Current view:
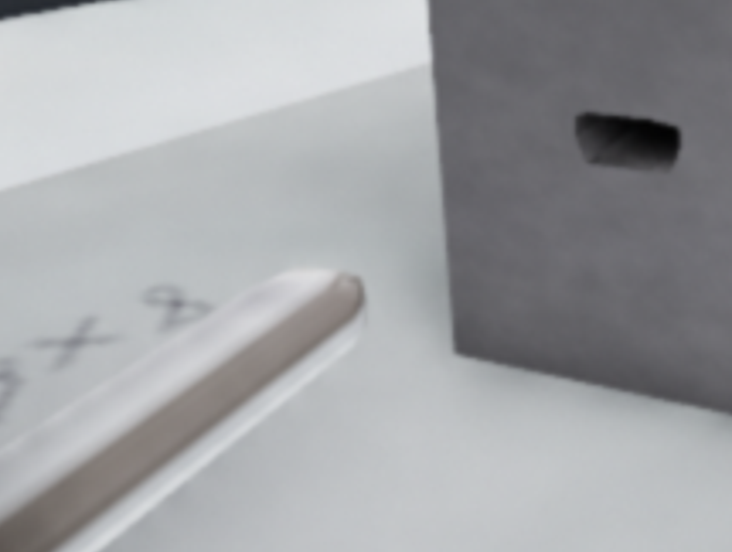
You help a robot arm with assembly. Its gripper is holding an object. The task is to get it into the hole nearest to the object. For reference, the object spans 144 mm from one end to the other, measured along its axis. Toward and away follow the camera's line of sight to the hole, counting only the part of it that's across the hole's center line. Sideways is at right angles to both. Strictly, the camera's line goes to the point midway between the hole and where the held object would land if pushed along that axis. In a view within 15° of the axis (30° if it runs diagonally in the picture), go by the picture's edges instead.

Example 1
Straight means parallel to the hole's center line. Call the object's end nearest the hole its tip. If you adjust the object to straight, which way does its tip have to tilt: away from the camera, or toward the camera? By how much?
Away from the camera, 6 degrees
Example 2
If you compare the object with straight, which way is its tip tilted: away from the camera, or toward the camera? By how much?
Toward the camera, 6 degrees
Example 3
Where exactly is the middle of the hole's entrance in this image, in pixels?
(626, 143)
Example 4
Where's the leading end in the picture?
(331, 295)
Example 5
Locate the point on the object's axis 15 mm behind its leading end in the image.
(104, 459)
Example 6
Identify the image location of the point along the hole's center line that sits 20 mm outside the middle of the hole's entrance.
(505, 237)
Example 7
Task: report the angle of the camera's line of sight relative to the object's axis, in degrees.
52 degrees
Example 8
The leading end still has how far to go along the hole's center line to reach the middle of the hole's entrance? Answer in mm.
35 mm
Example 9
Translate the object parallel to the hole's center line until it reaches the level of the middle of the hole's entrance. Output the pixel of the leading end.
(597, 112)
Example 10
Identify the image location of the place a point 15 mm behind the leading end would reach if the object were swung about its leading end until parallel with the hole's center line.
(115, 442)
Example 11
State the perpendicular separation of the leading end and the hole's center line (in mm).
3 mm
